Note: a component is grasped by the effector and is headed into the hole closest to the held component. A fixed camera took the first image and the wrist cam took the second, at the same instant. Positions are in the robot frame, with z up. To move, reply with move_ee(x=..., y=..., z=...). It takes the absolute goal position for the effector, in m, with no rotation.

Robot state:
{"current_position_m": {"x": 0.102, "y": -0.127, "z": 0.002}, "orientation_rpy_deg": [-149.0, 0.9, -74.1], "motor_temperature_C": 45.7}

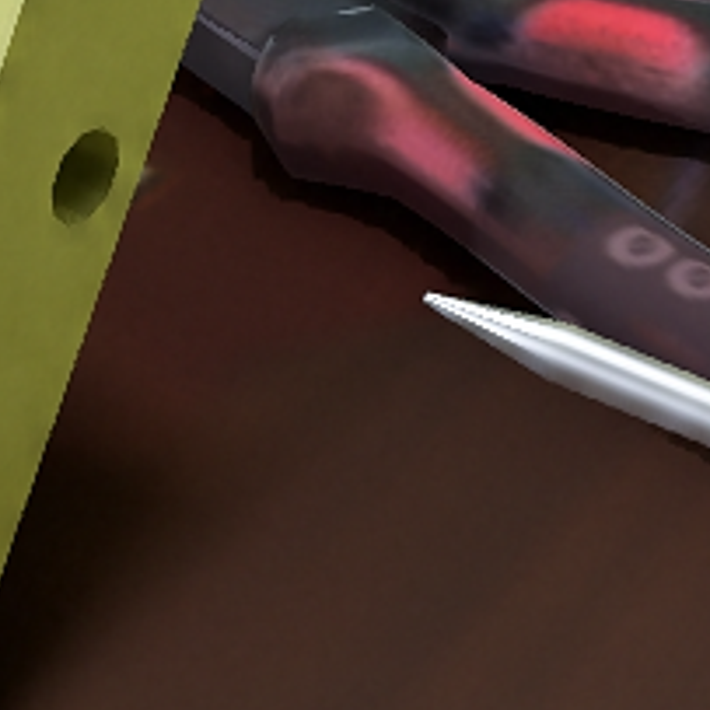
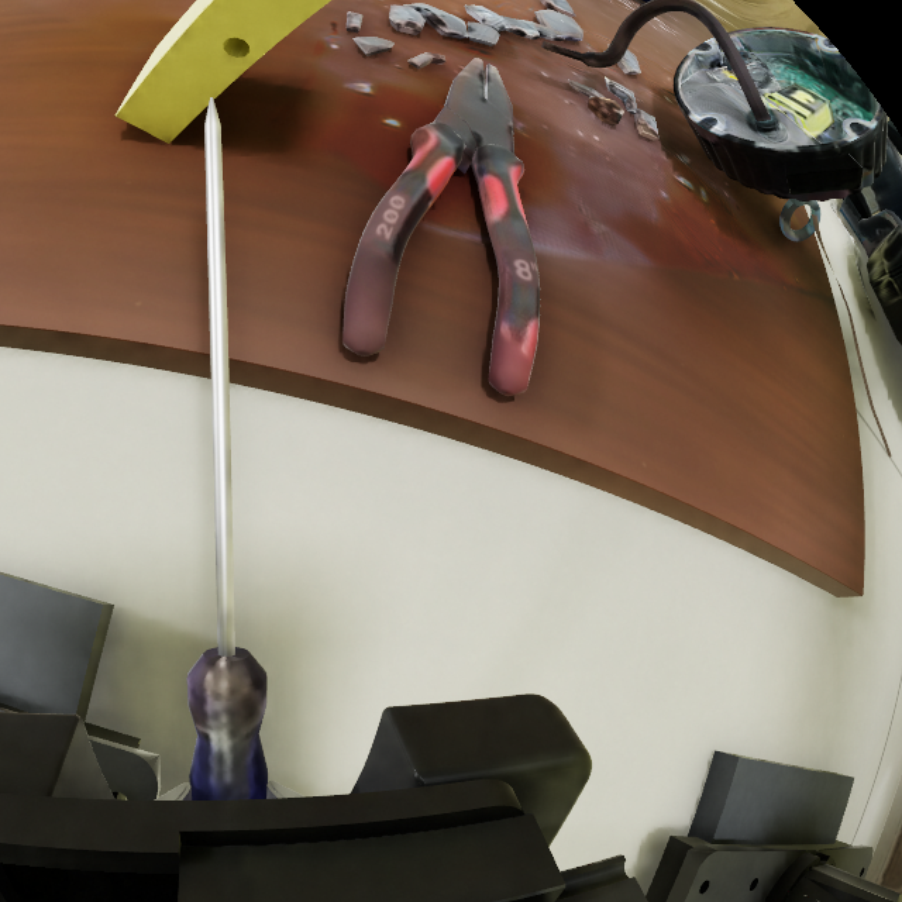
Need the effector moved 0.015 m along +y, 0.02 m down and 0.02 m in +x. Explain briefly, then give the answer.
Now at {"x": 0.102, "y": -0.127, "z": 0.002}
Move by {"x": 0.020, "y": 0.015, "z": -0.020}
x: 0.102 + 0.020 = 0.122
y: -0.127 + 0.015 = -0.112
z: 0.002 - 0.020 = -0.018
Answer: move_ee(x=0.122, y=-0.112, z=-0.018)
